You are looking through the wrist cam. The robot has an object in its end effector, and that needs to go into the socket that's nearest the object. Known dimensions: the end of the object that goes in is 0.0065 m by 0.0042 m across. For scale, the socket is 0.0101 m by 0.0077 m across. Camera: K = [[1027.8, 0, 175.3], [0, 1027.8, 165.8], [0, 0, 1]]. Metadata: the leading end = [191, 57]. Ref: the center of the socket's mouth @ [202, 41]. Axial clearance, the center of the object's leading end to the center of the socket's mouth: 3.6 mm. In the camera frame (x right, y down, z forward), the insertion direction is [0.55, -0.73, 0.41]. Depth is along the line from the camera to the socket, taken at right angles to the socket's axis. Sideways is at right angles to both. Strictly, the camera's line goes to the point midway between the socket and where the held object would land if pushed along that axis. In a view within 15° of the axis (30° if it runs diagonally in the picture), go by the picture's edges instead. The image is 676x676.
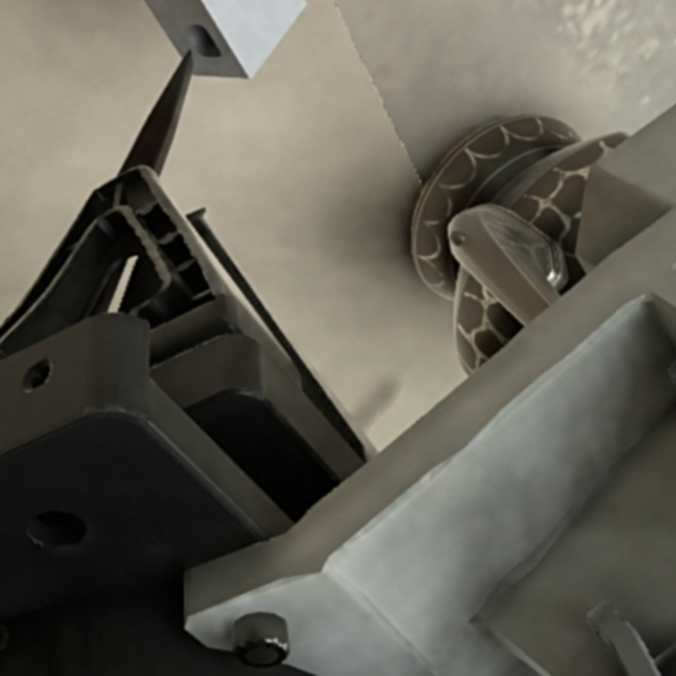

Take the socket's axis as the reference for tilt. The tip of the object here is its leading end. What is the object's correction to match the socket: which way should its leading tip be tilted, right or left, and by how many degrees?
Right, 11 degrees
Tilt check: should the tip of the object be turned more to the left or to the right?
right
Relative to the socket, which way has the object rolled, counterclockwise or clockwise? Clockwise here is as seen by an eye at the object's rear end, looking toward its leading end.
clockwise
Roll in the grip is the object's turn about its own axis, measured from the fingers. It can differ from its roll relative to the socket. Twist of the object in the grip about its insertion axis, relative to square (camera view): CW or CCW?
CW
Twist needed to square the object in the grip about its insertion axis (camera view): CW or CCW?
CCW
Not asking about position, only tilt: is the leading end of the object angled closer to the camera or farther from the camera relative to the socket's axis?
farther
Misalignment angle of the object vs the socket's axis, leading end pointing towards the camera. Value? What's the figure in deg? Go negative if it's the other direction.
-13
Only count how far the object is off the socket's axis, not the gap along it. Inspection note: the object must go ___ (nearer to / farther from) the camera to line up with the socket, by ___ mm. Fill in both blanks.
Nearer to, 2.8 mm
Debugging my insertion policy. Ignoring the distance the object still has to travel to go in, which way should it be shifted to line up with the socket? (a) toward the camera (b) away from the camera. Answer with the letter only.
a
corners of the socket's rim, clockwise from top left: [179, 24], [203, 24], [224, 57], [200, 56]
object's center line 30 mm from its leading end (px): [148, 154]
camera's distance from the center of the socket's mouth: 23.6 cm
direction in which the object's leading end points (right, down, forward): [0.31, -0.75, 0.59]
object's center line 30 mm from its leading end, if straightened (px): [116, 152]
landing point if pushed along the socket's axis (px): [199, 47]
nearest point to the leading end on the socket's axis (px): [193, 51]
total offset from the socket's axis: 0.28 cm
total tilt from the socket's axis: 17°
